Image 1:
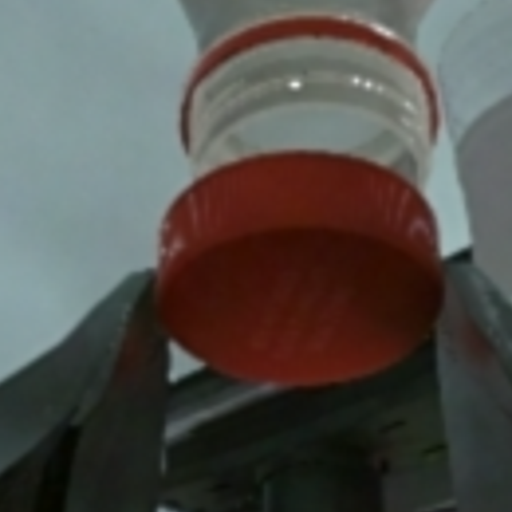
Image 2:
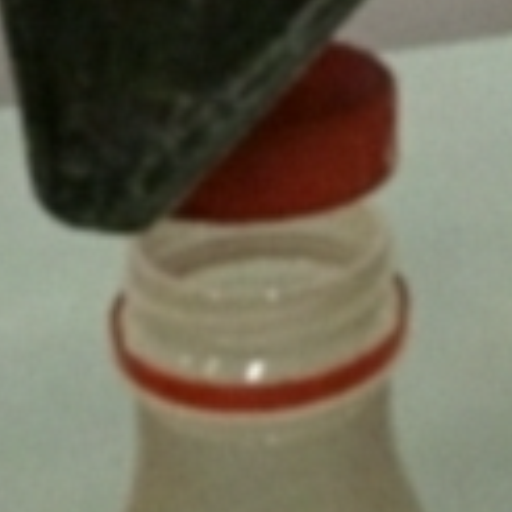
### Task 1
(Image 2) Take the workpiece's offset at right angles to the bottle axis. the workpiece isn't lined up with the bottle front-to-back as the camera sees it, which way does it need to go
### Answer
forward, toward the camera
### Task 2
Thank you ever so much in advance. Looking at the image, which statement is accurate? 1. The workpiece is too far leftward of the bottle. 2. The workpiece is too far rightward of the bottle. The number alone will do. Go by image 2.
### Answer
1
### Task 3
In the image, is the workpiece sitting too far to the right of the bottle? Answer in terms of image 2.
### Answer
No
